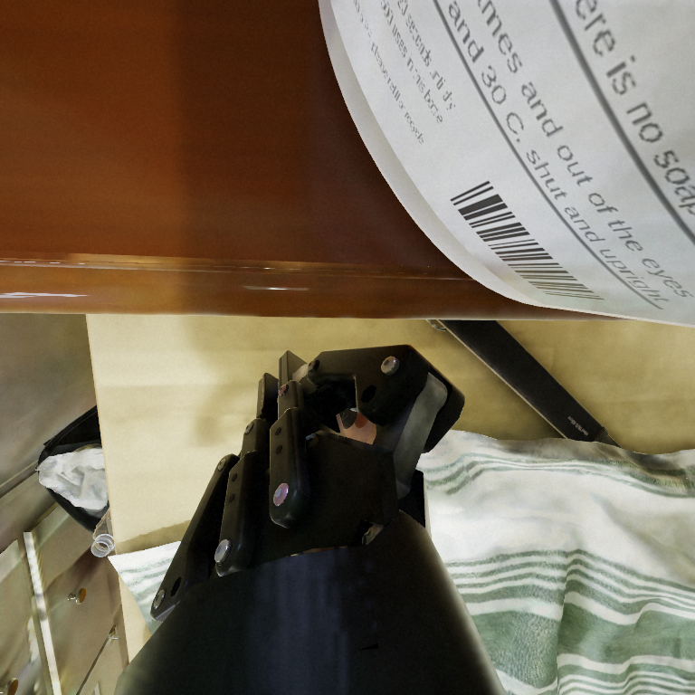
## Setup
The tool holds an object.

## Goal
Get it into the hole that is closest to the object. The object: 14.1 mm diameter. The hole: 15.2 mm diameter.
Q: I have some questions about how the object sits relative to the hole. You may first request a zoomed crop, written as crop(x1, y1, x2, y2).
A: crop(310, 370, 410, 470)
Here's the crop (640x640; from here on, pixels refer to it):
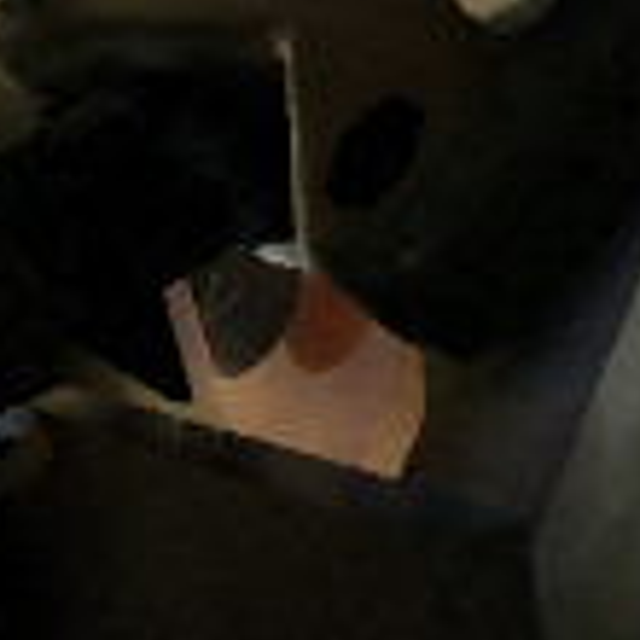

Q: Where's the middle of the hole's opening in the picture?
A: (332, 292)

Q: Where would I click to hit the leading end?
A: (264, 319)

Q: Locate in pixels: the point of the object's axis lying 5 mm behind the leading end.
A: (225, 294)

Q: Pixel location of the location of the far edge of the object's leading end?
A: (229, 306)

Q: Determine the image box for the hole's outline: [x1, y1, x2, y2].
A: [284, 213, 382, 374]

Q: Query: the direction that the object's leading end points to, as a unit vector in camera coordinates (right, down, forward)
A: [0.73, 0.55, 0.41]

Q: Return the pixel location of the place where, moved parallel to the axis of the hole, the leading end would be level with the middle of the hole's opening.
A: (297, 331)

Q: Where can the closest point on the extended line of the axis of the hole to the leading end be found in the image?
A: (299, 280)

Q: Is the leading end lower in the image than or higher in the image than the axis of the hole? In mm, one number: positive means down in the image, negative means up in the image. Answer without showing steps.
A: 4

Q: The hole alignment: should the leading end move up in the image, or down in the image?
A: up

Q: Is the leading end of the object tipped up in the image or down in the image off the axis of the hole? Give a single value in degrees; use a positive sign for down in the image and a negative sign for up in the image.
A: 11

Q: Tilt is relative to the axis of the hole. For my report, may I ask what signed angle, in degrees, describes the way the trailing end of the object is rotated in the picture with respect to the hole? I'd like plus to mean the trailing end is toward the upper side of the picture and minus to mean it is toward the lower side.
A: +11°

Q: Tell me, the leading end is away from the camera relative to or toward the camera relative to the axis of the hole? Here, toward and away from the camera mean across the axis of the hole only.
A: away

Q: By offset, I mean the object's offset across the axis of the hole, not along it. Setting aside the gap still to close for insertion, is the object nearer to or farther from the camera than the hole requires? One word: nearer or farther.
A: farther

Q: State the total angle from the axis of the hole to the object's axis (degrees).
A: 11°

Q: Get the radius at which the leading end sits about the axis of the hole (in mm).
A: 6 mm
